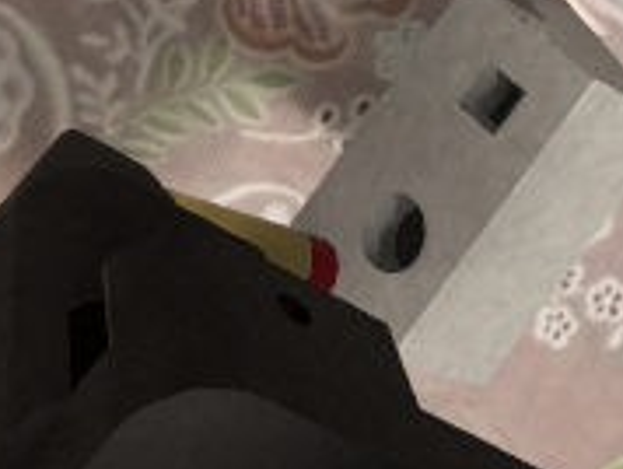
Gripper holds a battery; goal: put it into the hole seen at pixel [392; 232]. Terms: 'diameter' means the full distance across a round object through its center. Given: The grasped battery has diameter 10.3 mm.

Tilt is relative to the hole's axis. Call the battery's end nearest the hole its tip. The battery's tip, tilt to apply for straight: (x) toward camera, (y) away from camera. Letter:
y

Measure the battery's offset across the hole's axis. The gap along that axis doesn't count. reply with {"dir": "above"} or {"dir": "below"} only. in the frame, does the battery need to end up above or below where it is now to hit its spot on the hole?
{"dir": "above"}

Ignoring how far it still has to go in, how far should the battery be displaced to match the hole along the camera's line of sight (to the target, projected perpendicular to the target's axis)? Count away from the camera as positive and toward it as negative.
-5.5 mm
